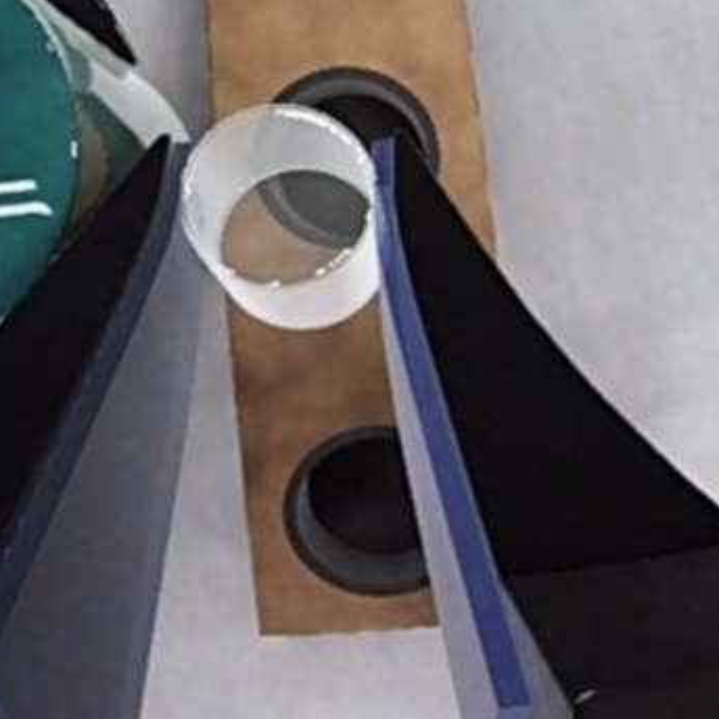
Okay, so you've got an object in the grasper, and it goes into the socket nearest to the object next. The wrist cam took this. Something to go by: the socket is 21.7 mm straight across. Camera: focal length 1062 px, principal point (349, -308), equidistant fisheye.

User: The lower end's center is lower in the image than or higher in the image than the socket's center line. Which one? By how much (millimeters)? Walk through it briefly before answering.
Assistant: Lower end at (301, 245), socket at (345, 157)
Gap along the axis ≈ 15.2 mm
Pushed straight in, it lands at (313, 244)
Its miss has a component of 86.9 px down in the image
Scale that way ≈ 7.33 px/mm
Offset = 86.9 / 7.33 = 11.9 mm
So: 11.9 mm lower
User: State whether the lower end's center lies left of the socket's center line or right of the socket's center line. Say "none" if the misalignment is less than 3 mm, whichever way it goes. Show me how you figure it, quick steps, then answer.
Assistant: Lower end at (301, 245), socket at (345, 157)
Gap along the axis ≈ 15.2 mm
Pushed straight in, it lands at (313, 244)
Its miss has a component of 31.0 px left
Scale that way ≈ 7.6 px/mm
Offset = 31.0 / 7.6 = 4.1 mm
So: Left
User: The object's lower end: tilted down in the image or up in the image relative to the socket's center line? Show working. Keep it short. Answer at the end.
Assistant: Lower end at (301, 245)
20 mm back along its center line: (282, 206)
If it were straight, that would be at (281, 246)
The difference has a component of 40.8 px up in the image
At about 9.65 px/mm, that's 40.8 / 9.65 = 4.2 mm
Its tail end leans asin(4.2 / 20) = 12° that way, so its lower end points down in the image
So: Down
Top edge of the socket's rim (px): (345, 78)
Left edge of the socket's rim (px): (263, 156)
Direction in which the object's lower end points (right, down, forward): [0.06, 0.66, 0.75]
